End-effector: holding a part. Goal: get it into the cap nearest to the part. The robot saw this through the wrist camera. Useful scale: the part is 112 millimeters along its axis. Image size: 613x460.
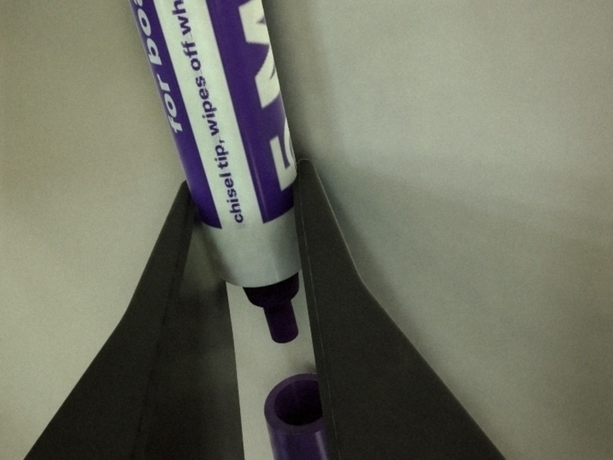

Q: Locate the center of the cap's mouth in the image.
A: (302, 401)
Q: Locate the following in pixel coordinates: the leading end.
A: (287, 341)
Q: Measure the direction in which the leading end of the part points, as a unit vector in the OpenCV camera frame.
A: [0.18, 0.82, 0.54]
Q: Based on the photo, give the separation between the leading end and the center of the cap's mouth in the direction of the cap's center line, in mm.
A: 16.0 mm
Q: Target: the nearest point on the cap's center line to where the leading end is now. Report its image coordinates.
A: (286, 342)
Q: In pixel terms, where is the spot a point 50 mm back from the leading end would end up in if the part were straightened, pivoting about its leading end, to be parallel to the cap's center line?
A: (216, 79)
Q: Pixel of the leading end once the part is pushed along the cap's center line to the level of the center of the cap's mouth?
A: (303, 401)
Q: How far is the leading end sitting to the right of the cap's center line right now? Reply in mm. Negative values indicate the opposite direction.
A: +0.2
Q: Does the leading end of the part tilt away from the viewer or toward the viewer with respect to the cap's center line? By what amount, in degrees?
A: Toward, 1°
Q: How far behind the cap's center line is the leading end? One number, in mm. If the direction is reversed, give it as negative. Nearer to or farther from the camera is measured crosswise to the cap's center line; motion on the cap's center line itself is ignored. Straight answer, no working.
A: 0.0
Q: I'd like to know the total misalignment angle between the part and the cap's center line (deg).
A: 1°
